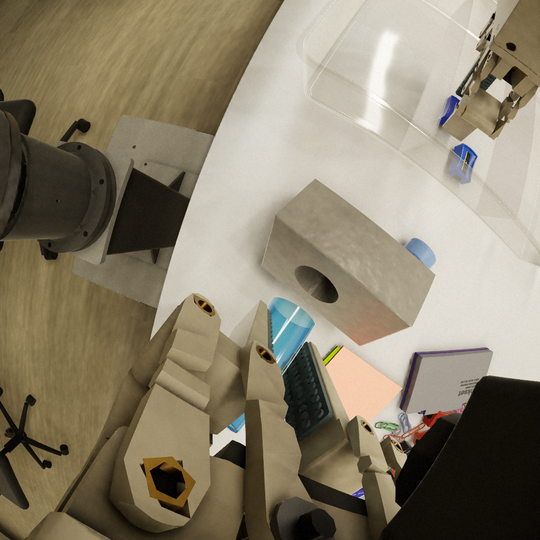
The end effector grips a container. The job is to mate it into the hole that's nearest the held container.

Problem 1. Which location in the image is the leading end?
(292, 313)
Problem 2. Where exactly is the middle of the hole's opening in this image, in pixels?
(315, 285)
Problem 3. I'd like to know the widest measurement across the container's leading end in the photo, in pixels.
51 px
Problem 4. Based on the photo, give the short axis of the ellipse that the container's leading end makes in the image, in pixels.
17 px
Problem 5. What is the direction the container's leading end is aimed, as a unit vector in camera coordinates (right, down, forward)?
[0.56, -0.72, 0.41]
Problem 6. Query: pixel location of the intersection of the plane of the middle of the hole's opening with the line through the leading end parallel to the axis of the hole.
(318, 282)
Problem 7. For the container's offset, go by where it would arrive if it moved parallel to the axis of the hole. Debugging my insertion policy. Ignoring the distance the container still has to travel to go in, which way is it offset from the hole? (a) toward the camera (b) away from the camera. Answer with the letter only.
a
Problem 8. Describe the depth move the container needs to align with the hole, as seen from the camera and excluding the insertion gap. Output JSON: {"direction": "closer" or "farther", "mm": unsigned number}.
{"direction": "farther", "mm": 4.0}
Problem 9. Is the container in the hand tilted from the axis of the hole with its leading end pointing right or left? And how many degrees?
left, 5°
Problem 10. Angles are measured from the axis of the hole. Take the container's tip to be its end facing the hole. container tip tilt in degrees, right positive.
-5
